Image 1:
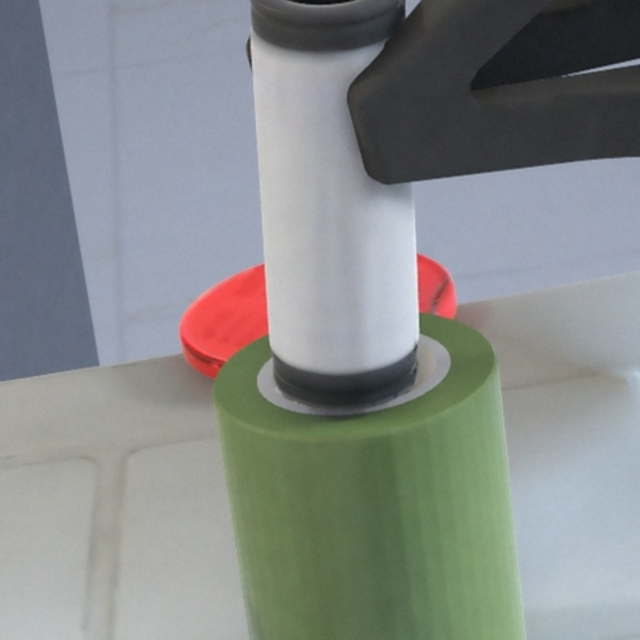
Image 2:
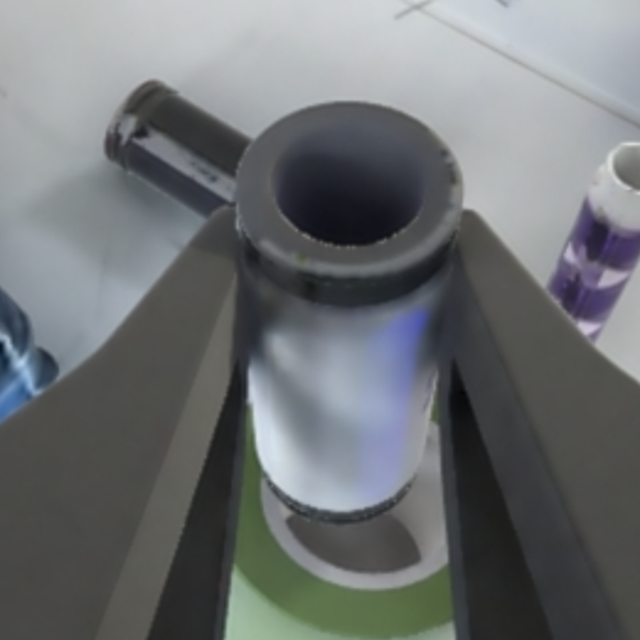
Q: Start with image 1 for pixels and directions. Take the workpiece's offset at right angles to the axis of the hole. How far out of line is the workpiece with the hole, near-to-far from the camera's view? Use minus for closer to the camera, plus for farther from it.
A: -5.5 mm
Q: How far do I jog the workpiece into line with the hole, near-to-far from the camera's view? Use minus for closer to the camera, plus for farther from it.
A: +5.5 mm
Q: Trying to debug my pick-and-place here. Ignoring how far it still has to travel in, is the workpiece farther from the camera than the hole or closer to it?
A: Closer
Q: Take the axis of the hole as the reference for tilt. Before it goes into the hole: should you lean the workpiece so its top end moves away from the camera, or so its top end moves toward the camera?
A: away
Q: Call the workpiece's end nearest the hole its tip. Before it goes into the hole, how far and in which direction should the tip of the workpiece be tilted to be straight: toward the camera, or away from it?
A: 4° toward the camera
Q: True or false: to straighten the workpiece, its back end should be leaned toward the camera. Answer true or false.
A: false
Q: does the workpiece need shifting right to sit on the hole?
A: yes
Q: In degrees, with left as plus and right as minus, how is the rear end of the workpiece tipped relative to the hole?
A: -4°
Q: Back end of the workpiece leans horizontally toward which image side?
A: Right
